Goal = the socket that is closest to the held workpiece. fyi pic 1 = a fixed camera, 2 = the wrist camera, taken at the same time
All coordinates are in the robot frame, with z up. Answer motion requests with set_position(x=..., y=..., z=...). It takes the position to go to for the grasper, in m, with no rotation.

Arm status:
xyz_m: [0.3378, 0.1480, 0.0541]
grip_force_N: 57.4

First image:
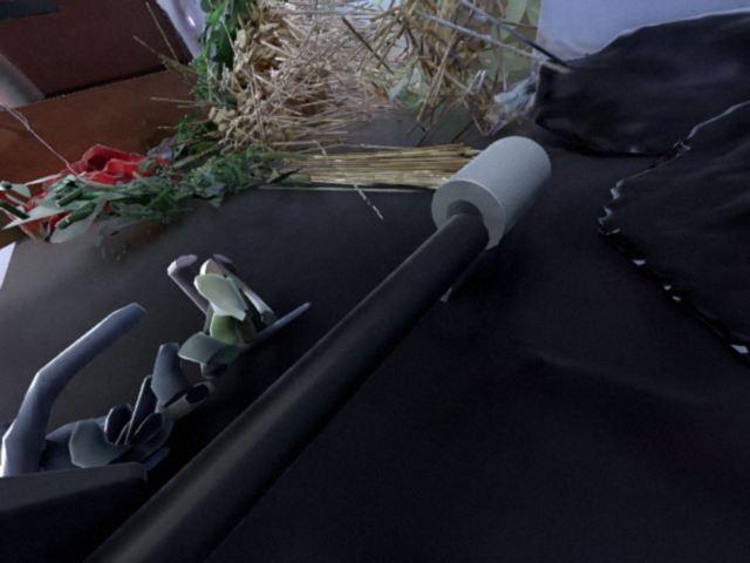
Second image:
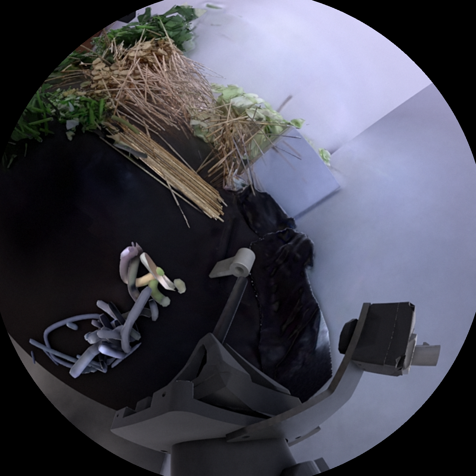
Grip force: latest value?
57.4 N
